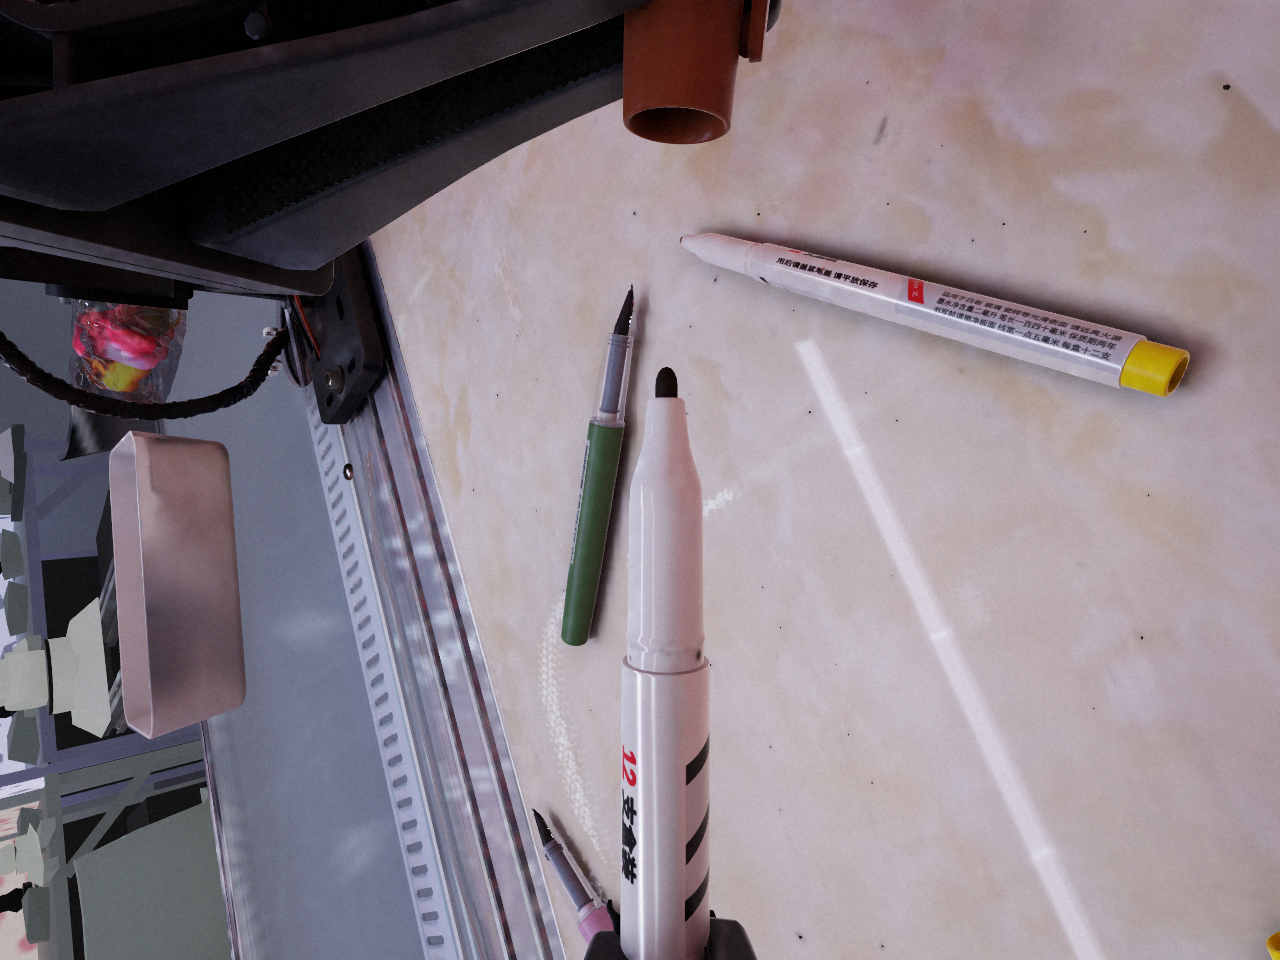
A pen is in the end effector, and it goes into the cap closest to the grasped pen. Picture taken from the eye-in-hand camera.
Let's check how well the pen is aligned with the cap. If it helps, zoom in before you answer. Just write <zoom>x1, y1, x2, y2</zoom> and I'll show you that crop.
<zoom>290, 0, 1010, 720</zoom>
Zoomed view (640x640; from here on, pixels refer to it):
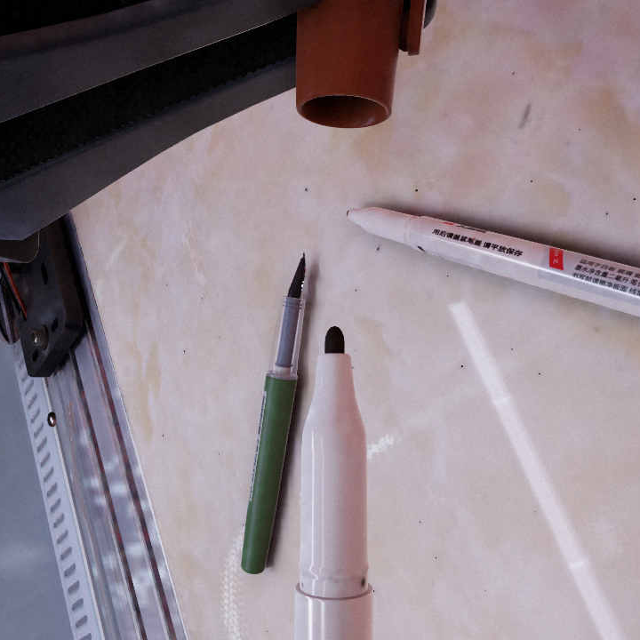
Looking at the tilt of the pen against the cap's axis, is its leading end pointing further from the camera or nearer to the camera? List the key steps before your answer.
Leading end at (334, 326)
30 mm back along its center line: (333, 564)
If it were straight, that would be at (320, 562)
The difference has a component of 2.3 px nearer to the camera
At about 2.48 px/mm, that's 2.3 / 2.48 = 0.9 mm
Its rear end leans asin(0.9 / 30) = 2° that way, so its leading end points further from the camera
Final answer: further
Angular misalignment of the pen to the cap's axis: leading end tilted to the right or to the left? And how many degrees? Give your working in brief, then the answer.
Leading end at (334, 326)
30 mm back along its center line: (333, 564)
If it were straight, that would be at (320, 562)
The difference has a component of 13.4 px to the right
At about 7.85 px/mm, that's 13.4 / 7.85 = 1.7 mm
Its rear end leans asin(1.7 / 30) = 3° that way, so its leading end points to the left
Final answer: left, 3°
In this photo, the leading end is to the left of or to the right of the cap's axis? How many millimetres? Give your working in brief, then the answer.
Leading end at (334, 326), cap at (343, 112)
Gap along the axis ≈ 23.3 mm
Pushed straight in, it lands at (346, 129)
Its miss has a component of 3.5 px to the right
Scale that way ≈ 8.68 px/mm
Offset = 3.5 / 8.68 = 0.4 mm
Final answer: right, 0.4 mm
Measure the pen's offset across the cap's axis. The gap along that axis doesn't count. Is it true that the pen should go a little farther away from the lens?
No
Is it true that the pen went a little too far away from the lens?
Yes
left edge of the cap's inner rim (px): (301, 110)
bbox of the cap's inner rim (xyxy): [302, 95, 386, 127]
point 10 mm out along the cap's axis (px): (338, 204)
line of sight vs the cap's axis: 71°
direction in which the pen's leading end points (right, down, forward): [0.00, -1.00, -0.08]
